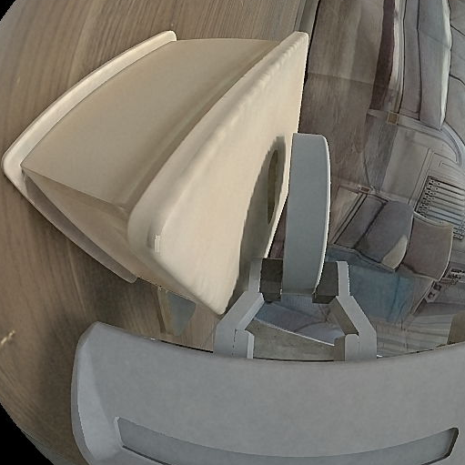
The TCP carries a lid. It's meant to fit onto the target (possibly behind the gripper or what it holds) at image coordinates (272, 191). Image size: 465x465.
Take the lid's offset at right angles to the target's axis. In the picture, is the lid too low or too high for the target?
It's too low in the picture.
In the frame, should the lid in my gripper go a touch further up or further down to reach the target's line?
up
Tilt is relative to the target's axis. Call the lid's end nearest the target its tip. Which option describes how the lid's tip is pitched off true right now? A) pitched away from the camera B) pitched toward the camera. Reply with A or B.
B
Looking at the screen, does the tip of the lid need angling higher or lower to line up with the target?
Higher
